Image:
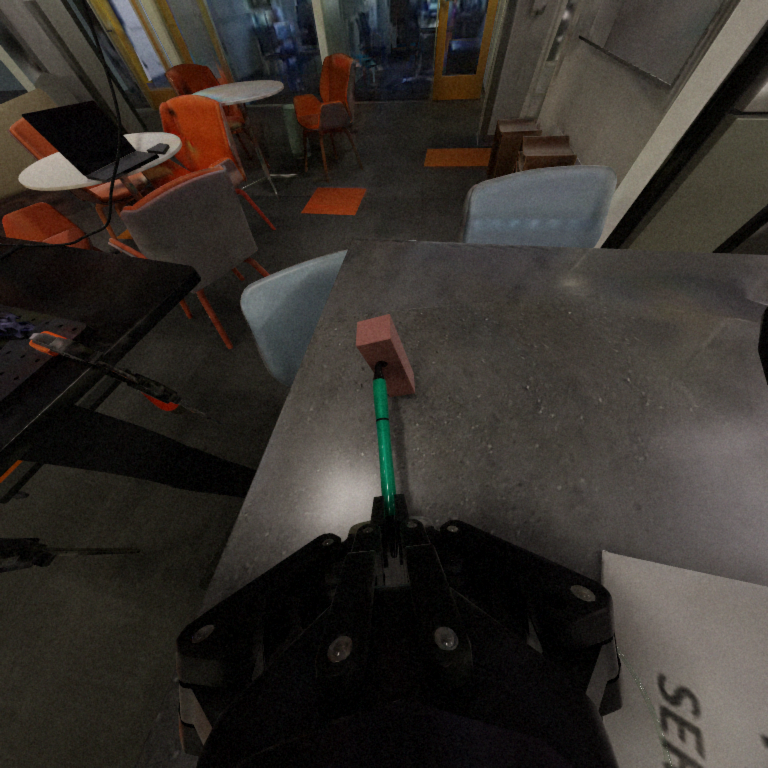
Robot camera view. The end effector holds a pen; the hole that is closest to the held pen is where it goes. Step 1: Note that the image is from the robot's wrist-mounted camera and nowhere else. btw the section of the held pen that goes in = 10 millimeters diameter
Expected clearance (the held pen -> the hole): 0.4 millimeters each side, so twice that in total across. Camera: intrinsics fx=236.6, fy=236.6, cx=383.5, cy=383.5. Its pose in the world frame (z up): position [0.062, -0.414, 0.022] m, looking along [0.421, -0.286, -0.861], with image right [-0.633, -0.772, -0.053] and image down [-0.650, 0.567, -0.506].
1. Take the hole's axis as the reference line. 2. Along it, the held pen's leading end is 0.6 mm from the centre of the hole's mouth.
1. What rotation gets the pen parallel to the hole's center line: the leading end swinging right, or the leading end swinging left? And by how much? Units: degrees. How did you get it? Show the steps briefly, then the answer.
Leading end at [377, 365]
50 mm back along its center line: [382, 416]
If it were straight, that would be at [377, 416]
The difference has a component of 4.8 px right
At about 1.25 px/mm, that's 4.8 / 1.25 = 3.8 mm
Its tail end leans asin(3.8 / 50) = 4° that way, so its leading end points left
Answer: Right, 4°
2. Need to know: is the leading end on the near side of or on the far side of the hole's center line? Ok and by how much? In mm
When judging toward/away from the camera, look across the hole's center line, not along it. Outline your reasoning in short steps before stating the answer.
Leading end at [377, 365], hole at [381, 364]
Gap along the axis ≈ 0.6 mm
Pushed straight in, it lands at [377, 364]
Its miss has a component of 0.5 px to the far side
Scale that way ≈ 0.64 px/mm
Offset = 0.5 / 0.64 = 0.8 mm
Answer: Far side, 0.8 mm
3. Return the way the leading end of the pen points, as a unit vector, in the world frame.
[0.82, -0.57, 0.01]
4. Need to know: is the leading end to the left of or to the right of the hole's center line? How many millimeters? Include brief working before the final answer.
Leading end at [377, 365], hole at [381, 364]
Gap along the axis ≈ 0.6 mm
Pushed straight in, it lands at [377, 364]
Its miss has a component of 4.0 px left
Scale that way ≈ 1.1 px/mm
Offset = 4.0 / 1.1 = 3.6 mm
Answer: Left, 3.6 mm
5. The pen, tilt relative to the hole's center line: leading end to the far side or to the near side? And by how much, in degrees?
0°
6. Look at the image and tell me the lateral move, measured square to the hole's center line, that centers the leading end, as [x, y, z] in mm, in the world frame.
[-2.3, -2.8, 0.5]
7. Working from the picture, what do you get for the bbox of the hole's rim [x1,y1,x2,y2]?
[376, 360, 387, 367]
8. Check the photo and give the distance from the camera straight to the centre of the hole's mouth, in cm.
21.5 cm
